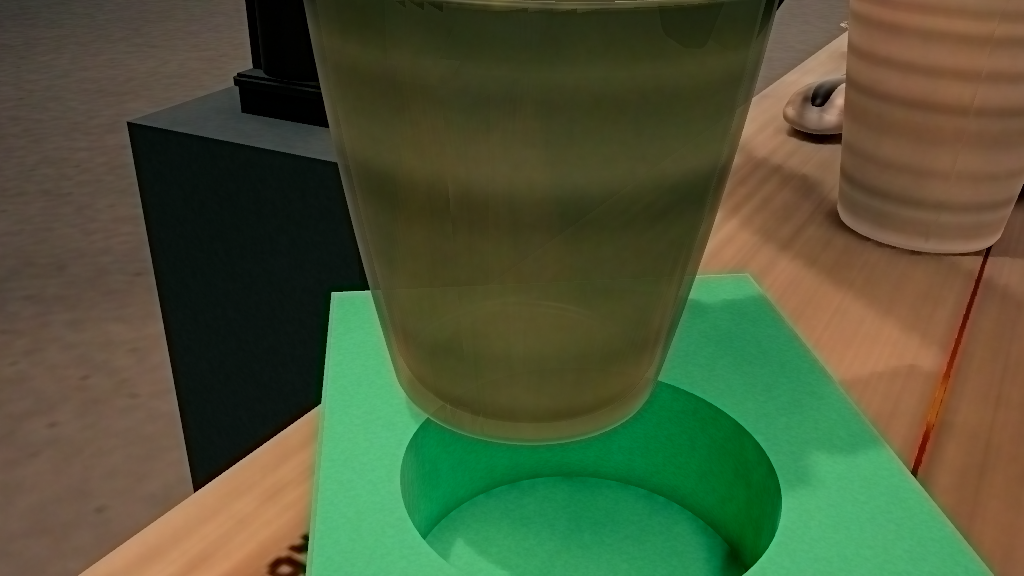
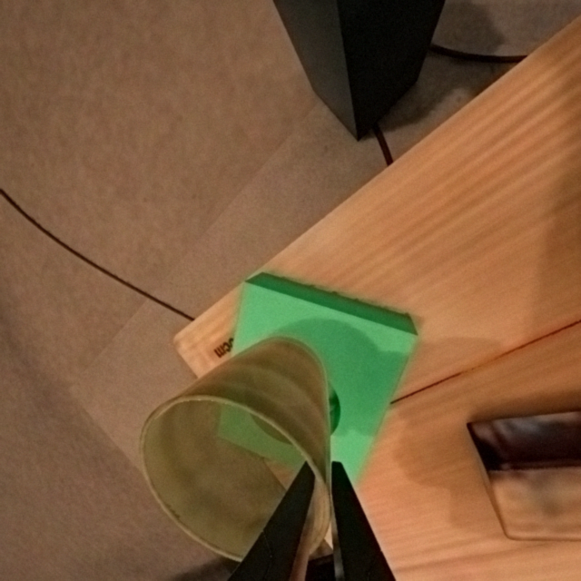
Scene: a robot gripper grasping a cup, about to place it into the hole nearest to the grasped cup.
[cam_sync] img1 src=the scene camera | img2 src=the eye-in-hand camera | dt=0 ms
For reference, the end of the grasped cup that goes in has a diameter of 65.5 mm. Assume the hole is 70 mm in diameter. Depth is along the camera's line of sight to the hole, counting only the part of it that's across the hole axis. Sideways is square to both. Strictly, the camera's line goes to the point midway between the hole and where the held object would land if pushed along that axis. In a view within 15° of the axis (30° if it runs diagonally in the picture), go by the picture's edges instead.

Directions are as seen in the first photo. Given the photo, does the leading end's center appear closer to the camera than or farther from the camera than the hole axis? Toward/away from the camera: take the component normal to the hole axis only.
Farther
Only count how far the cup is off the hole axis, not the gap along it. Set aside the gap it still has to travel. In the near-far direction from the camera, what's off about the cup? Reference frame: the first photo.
It's too far from the camera.
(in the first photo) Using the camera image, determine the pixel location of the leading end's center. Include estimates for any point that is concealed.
[525, 370]
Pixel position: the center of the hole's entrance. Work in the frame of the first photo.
[588, 468]
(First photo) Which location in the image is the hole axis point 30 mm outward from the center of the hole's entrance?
[598, 329]
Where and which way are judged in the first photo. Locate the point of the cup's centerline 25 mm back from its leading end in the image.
[529, 263]
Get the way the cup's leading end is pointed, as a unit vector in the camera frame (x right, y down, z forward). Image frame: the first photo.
[-0.02, 0.89, 0.46]
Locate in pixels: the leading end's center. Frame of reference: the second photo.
[286, 371]
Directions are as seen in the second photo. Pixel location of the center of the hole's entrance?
[290, 404]
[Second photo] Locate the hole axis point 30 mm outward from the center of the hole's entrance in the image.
[276, 436]
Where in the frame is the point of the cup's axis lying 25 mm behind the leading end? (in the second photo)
[273, 395]
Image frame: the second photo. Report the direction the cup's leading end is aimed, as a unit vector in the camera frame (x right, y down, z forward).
[0.27, -0.26, 0.93]
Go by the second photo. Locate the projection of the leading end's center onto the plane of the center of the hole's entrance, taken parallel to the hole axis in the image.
[288, 368]
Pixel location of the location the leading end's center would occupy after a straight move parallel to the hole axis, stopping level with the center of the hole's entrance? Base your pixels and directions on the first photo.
[525, 389]
